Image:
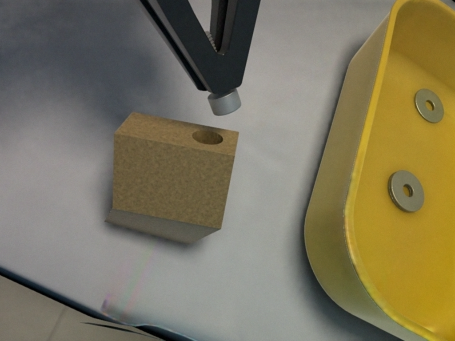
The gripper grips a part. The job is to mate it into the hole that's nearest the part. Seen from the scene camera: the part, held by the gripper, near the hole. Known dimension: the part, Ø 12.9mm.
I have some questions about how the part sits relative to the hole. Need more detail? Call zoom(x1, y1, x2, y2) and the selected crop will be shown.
zoom(160, 50, 280, 170)
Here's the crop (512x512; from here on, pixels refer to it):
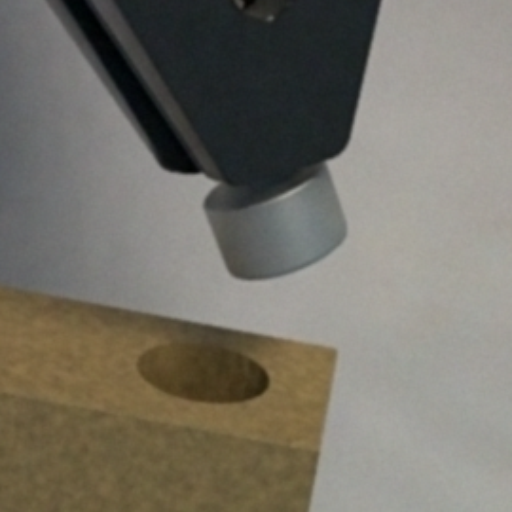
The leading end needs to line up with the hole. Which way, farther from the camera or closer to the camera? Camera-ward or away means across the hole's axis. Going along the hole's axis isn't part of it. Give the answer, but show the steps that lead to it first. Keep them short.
Leading end at (289, 253), hole at (203, 372)
Gap along the axis ≈ 13.3 mm
Pushed straight in, it lands at (269, 371)
Its miss has a component of 11.2 px farther from the camera
Scale that way ≈ 4.11 px/mm
Offset = 11.2 / 4.11 = 2.7 mm
=> closer
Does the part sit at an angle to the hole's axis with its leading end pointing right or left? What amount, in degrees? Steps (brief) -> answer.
Leading end at (289, 253)
10 mm back along its center line: (256, 162)
If it were straight, that would be at (305, 158)
The difference has a component of 48.1 px left
At about 10.21 px/mm, that's 48.1 / 10.21 = 4.7 mm
Its back end leans asin(4.7 / 10) = 28° that way, so its leading end points right
=> right, 28 degrees
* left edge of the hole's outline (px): (136, 361)
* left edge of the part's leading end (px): (228, 272)
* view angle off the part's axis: 71 degrees
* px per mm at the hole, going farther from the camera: 4.2
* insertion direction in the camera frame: [-0.16, 0.86, 0.49]
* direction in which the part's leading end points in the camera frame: [0.33, 0.82, 0.46]
